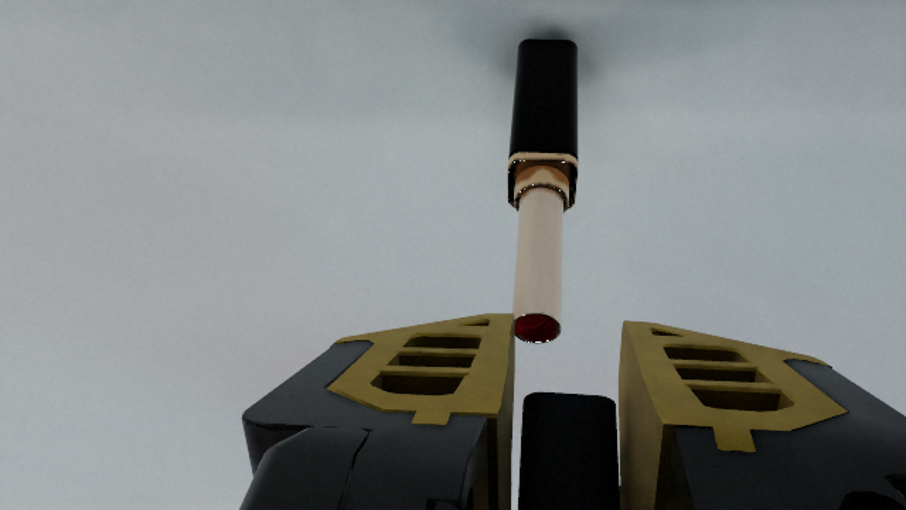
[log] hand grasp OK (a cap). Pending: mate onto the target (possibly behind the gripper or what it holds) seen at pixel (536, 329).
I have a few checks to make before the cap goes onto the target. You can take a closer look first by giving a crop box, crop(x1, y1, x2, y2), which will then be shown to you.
crop(390, 180, 720, 510)
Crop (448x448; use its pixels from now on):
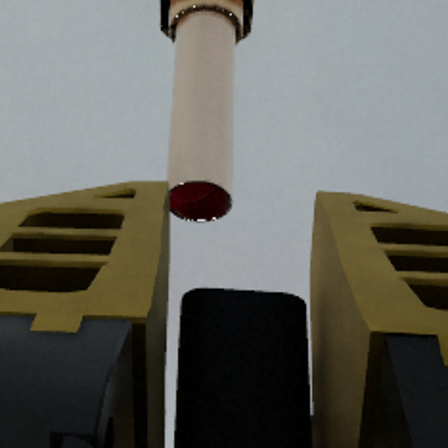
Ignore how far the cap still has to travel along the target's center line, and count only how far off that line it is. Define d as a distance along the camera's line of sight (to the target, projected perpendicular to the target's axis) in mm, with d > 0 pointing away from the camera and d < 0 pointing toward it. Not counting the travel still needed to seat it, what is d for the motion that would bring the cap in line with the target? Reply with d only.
2.2
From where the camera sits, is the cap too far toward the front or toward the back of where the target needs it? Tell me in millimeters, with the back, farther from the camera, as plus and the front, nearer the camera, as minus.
-2.2 mm
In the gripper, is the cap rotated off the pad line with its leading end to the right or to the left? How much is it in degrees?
0°
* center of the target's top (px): (198, 202)
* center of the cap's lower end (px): (240, 324)
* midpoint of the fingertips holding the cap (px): (240, 237)
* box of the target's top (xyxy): [164, 180, 233, 223]
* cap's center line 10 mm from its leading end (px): (240, 399)
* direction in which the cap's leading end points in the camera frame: [0.10, -0.73, 0.67]
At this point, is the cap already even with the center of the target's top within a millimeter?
no
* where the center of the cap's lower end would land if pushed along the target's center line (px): (241, 193)
